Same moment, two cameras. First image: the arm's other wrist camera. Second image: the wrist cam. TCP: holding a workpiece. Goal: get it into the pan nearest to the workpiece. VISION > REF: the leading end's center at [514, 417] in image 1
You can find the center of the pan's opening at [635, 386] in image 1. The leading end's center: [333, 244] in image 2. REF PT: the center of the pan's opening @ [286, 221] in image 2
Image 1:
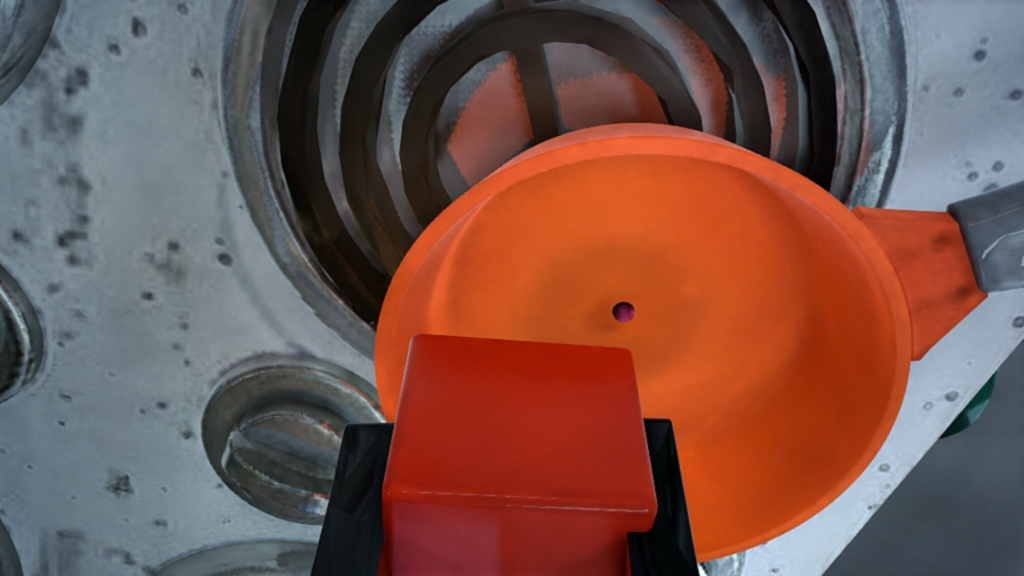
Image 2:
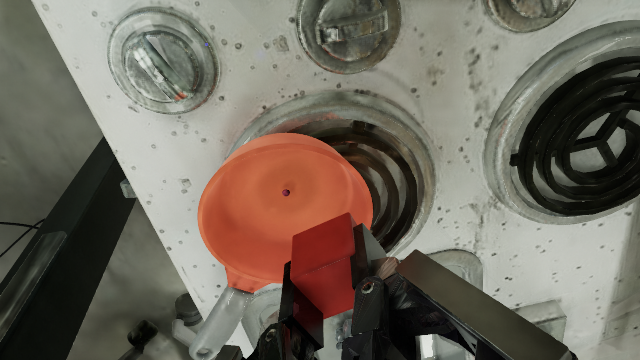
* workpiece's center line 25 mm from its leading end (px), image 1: [511, 559]
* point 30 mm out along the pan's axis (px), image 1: [643, 513]
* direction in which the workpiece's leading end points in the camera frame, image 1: [0.02, -0.55, 0.83]
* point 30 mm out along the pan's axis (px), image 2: [289, 261]
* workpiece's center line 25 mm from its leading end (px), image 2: [336, 282]
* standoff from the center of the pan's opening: 23 mm
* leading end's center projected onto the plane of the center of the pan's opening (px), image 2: [328, 216]
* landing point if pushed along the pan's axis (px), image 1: [525, 332]
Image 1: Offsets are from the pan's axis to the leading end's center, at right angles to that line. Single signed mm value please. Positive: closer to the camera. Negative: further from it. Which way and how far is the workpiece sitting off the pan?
11
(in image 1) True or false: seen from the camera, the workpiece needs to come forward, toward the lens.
False
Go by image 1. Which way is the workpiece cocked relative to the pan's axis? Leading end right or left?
left
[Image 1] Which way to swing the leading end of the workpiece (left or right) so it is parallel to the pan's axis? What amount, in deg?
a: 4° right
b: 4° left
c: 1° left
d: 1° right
a
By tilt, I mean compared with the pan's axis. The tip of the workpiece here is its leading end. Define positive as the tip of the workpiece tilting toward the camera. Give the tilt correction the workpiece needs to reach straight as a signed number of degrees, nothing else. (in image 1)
-3
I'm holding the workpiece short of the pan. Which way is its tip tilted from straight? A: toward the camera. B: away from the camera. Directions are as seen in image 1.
A
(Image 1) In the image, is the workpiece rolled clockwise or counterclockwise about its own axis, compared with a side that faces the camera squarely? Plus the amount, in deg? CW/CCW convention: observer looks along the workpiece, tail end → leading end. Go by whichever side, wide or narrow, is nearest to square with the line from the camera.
clockwise, 4°
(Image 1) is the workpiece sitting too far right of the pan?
no
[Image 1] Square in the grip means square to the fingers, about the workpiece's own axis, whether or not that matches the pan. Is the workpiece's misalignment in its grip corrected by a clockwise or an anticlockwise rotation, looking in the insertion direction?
Anticlockwise
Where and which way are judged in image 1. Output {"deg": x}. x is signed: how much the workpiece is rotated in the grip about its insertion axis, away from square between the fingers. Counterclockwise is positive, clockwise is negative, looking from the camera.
{"deg": -7}
